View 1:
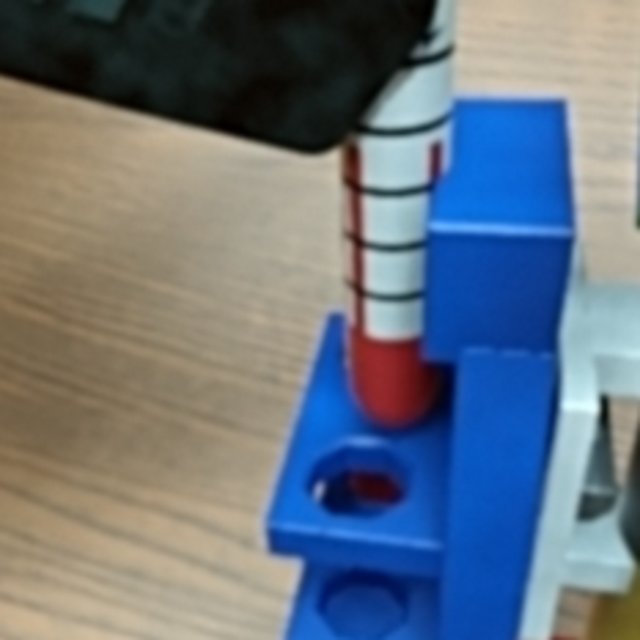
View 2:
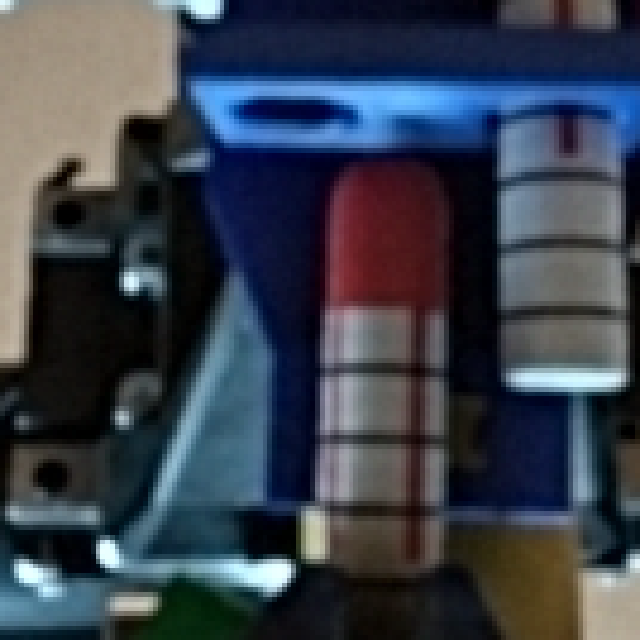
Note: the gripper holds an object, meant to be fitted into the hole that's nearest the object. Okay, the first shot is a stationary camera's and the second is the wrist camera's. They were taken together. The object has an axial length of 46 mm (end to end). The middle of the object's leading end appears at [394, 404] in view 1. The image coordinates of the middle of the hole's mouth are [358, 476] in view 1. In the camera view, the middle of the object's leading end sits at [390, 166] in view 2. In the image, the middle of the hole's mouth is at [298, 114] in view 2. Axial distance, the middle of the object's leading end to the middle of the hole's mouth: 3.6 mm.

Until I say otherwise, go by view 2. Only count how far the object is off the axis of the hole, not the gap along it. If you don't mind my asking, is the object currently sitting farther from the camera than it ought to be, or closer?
farther

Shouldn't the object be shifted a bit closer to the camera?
Yes

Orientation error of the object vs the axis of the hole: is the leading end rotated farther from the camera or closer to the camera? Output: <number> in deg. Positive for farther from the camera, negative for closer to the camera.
0

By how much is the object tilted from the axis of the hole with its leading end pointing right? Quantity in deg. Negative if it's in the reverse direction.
0

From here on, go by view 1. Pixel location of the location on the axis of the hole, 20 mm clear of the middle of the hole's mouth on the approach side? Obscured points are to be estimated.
[353, 312]

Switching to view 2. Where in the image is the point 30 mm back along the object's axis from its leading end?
[379, 560]

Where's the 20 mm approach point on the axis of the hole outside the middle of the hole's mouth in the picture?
[288, 370]

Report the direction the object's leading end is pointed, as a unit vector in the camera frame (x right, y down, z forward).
[0.03, -0.97, 0.26]

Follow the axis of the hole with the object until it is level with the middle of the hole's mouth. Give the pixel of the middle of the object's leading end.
[391, 123]

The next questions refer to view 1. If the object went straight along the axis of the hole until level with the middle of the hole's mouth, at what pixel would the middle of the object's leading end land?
[393, 430]

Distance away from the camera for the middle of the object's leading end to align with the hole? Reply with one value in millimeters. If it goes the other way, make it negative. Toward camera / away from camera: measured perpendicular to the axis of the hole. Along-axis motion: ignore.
-6.7

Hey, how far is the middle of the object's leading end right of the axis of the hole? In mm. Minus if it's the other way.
3.7

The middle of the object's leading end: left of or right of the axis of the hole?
right

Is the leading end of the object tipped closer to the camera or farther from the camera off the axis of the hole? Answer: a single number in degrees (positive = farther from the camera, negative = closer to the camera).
0
